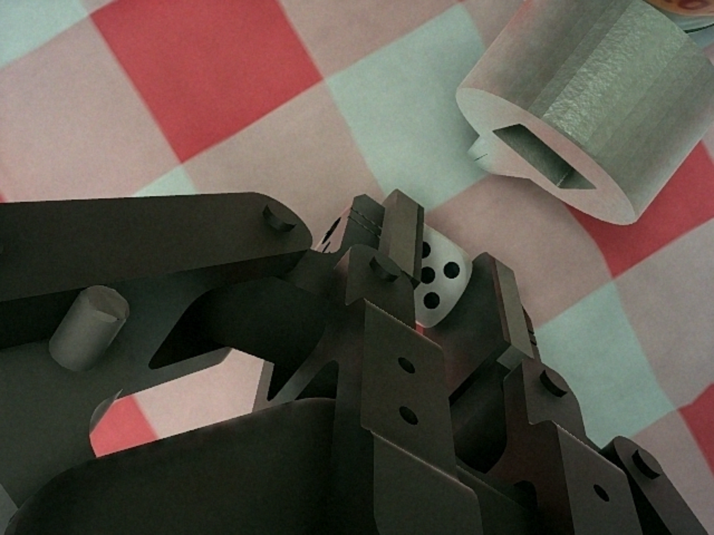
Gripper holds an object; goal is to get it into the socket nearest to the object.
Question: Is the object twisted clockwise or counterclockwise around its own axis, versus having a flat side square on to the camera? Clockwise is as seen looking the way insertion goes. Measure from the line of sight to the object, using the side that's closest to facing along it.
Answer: Clockwise
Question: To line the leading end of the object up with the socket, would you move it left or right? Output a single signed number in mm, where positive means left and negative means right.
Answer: -6
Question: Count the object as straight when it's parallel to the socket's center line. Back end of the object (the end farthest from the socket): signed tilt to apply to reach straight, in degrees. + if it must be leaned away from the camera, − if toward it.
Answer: 3°
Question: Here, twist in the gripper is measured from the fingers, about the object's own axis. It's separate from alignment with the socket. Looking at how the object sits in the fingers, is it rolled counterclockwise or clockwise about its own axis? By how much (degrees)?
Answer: 1° counterclockwise
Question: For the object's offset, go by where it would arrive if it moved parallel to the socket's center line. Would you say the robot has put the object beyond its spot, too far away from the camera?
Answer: Yes
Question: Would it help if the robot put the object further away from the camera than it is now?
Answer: No
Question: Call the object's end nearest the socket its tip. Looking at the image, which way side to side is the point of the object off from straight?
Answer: Left
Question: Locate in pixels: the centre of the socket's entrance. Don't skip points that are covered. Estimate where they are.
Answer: (541, 158)
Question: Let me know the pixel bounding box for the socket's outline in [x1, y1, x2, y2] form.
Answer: [490, 123, 598, 189]
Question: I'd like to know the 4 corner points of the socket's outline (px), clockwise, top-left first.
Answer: (490, 130), (521, 123), (598, 189), (559, 188)
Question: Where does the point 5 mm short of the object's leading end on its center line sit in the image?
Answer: (425, 258)
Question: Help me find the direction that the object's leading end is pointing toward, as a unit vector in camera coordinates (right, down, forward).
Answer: [0.55, -0.83, 0.06]
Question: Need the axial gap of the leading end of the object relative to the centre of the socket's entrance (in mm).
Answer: 24
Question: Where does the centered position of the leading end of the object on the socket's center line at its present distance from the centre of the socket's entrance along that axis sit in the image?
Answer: (467, 253)
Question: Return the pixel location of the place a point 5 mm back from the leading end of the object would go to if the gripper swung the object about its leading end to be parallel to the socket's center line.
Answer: (424, 256)
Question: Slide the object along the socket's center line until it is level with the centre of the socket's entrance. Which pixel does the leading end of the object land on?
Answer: (506, 151)
